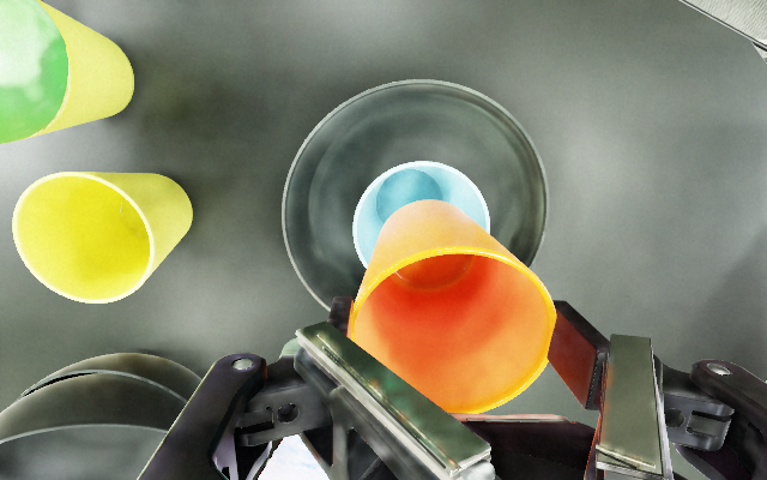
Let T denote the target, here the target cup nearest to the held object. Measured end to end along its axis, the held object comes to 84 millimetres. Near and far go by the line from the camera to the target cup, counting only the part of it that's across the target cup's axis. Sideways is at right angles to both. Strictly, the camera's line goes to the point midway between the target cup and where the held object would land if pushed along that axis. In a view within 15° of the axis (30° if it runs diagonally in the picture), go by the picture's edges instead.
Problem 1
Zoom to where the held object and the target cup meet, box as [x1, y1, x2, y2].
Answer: [270, 80, 600, 410]
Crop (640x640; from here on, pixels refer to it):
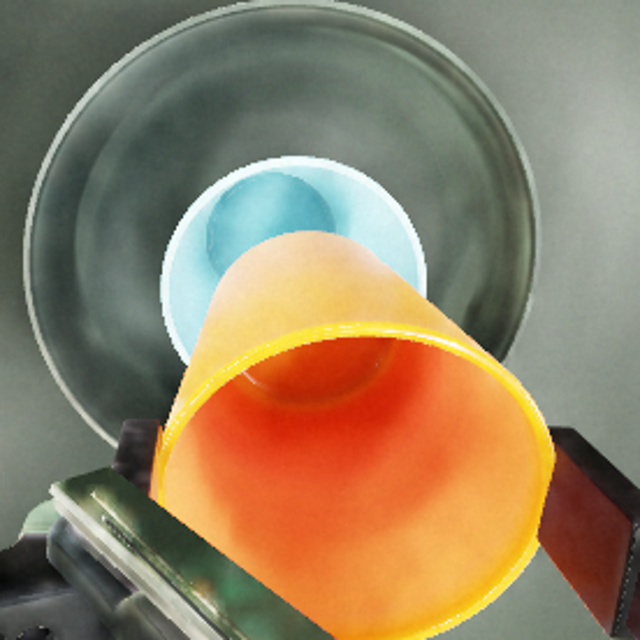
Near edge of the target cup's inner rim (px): (245, 176)
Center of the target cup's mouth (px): (294, 292)
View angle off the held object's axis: 26 degrees
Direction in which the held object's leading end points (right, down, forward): [-0.01, -0.42, 0.91]
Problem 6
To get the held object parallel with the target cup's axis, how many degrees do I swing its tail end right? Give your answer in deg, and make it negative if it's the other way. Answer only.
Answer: +4
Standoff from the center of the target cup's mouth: 0.0081 m
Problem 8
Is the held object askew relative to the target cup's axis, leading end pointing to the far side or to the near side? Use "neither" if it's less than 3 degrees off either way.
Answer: Near side
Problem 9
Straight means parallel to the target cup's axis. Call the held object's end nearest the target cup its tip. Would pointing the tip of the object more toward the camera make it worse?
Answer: Yes
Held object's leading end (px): (305, 320)
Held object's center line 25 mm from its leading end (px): (315, 361)
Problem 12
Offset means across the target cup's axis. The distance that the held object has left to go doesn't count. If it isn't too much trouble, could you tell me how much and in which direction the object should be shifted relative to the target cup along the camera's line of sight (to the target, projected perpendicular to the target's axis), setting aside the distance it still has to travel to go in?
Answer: 6.3 mm toward the camera
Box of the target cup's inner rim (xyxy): [169, 166, 418, 408]
